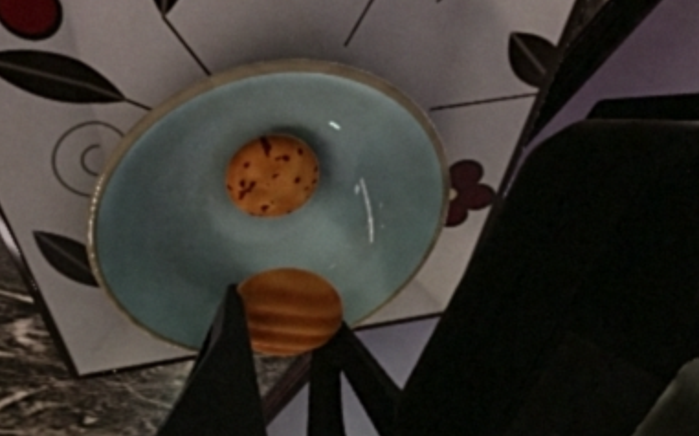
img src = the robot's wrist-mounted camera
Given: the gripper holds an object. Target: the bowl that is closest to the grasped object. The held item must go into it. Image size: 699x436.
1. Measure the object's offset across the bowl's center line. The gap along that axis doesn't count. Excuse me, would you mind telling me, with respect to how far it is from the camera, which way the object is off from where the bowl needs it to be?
Too far from the camera

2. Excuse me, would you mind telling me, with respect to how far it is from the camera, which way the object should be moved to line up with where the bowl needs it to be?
Nearer the camera

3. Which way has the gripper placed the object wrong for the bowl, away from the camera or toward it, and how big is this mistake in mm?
Away from the camera, 17.0 mm.

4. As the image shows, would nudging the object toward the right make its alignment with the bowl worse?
No

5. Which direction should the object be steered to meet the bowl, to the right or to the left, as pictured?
It should be steered to the right.

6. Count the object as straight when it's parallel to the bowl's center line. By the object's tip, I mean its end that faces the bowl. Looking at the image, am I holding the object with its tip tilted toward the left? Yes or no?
No

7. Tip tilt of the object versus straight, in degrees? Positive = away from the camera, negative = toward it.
+3.8°

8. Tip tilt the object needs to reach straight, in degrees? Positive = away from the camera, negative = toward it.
-3.8°
